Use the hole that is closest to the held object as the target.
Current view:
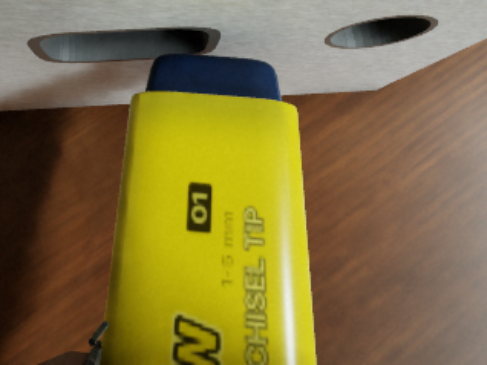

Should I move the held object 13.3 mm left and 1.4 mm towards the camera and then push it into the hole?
Not yet. Swing the held object's tail end 8 deg right and 9 deg away from the camera, pivoting on its leading end. Then make that move, and push it straight in.

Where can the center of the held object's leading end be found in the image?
(212, 65)

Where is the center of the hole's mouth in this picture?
(126, 46)

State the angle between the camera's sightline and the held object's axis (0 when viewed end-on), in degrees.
66

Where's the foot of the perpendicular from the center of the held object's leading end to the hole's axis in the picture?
(126, 68)

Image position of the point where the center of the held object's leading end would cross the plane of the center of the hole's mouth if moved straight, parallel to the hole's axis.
(210, 43)
